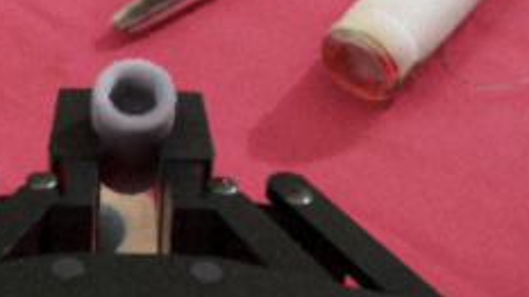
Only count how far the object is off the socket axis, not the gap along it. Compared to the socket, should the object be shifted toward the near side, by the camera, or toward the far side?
Toward the far side, 2.1 mm.

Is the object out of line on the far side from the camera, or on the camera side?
On the camera side, 2.1 mm.

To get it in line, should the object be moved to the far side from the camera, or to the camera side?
To the far side from the camera, 2.1 mm.

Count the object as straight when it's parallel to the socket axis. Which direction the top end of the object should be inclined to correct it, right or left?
It should be inclined to the left.

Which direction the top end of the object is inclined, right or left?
It is inclined to the right.

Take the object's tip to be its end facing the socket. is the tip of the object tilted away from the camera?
yes

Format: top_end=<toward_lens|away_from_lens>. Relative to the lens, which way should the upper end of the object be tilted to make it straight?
top_end=away_from_lens

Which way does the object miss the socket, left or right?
right

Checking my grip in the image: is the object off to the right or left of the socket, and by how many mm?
Right, 9.4 mm
